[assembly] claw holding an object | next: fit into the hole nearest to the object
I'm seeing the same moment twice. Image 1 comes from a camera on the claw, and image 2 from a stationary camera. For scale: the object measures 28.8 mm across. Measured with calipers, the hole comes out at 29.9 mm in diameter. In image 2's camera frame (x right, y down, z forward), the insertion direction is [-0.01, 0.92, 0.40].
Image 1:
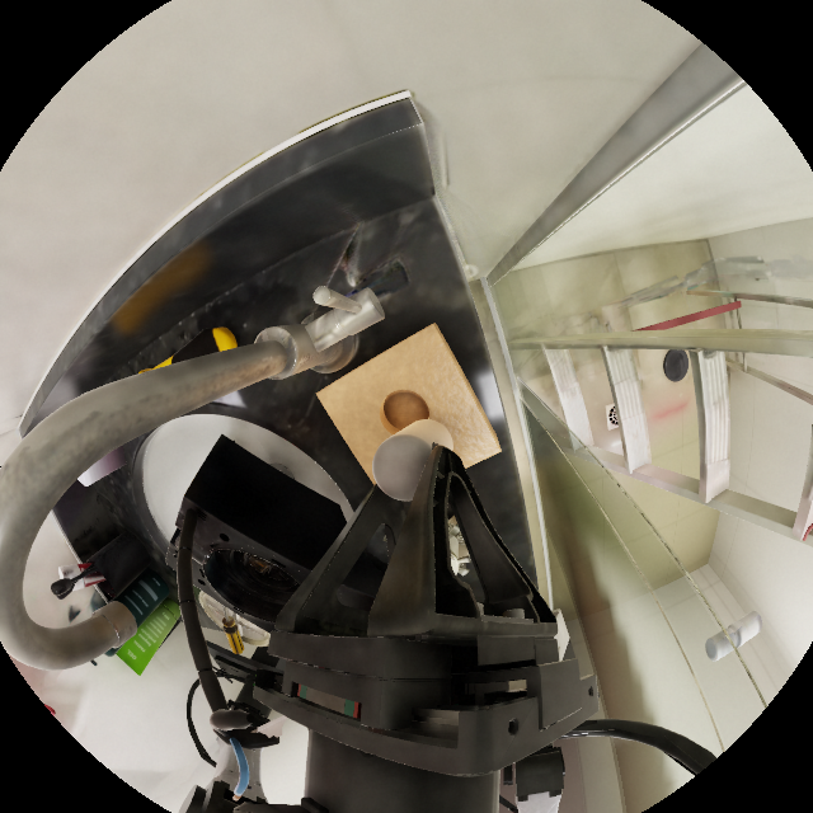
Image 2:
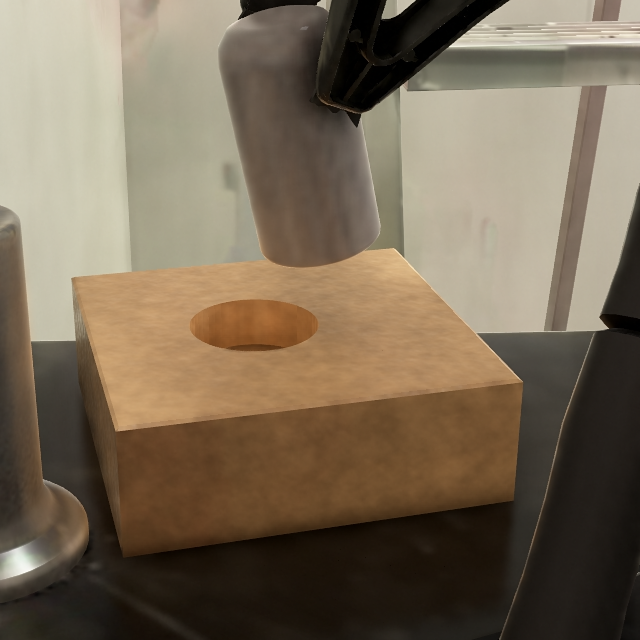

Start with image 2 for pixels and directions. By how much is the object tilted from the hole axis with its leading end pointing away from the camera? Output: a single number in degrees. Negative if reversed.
4
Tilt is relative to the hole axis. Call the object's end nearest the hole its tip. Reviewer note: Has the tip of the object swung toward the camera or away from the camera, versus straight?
The tip has swung 4° away from the camera.
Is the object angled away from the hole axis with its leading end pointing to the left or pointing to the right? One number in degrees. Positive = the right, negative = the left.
11
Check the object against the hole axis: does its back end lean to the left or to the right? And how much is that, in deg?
11° left
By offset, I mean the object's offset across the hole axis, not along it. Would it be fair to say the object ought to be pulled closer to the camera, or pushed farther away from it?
pulled
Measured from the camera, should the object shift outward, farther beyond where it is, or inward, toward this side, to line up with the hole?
Inward
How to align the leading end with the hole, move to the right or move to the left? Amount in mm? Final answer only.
15.7 mm left
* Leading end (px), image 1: (427, 444)
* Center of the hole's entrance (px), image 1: (404, 414)
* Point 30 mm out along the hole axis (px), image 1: (395, 431)
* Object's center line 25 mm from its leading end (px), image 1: (417, 455)
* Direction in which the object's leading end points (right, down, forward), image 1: [0.26, -0.09, 0.96]
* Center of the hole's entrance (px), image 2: (254, 324)
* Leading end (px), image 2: (321, 242)
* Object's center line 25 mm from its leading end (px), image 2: (301, 144)
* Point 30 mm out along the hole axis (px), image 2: (252, 200)
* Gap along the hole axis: 15.9 mm
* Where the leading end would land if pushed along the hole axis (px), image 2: (320, 304)
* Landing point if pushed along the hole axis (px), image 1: (429, 434)
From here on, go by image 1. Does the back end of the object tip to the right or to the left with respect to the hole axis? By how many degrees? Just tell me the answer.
10° left
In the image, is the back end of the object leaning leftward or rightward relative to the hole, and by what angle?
Leftward, 10°
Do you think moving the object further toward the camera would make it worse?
No
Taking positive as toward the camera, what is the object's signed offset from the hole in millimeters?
-7.0 mm
